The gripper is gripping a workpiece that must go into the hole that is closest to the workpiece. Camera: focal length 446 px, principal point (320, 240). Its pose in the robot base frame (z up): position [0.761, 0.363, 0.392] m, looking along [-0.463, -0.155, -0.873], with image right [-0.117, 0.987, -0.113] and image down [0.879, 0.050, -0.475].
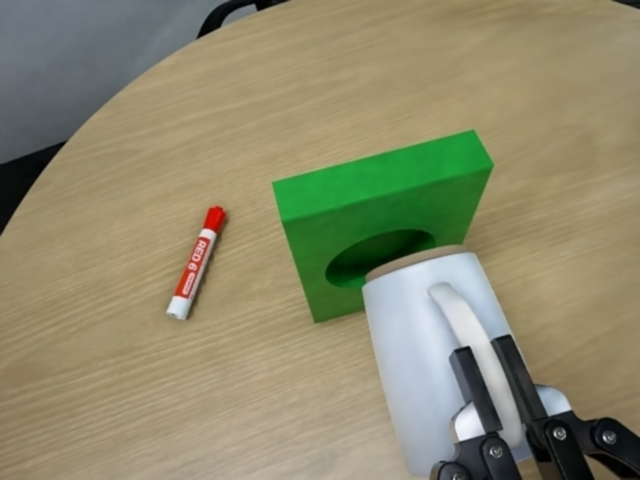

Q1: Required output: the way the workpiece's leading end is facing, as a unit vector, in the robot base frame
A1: [-0.91, -0.34, 0.25]
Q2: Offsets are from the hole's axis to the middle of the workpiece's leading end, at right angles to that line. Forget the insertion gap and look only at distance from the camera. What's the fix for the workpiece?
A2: Move it away from the camera.
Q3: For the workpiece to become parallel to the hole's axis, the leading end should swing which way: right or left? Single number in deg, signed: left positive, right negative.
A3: +3
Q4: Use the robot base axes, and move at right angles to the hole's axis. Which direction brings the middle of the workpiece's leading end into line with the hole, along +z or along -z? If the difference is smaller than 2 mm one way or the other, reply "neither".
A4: -z
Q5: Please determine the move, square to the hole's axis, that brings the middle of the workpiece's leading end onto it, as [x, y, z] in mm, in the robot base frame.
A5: [7.0, -18.4, -13.0]
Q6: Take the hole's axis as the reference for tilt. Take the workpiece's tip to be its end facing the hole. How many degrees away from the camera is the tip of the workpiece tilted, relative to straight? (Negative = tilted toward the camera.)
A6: -14°
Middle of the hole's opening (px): (380, 261)
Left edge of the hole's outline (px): (327, 280)
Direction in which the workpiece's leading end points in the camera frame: [-0.26, -0.93, 0.26]
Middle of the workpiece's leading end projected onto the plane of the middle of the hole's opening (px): (407, 246)
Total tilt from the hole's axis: 14°
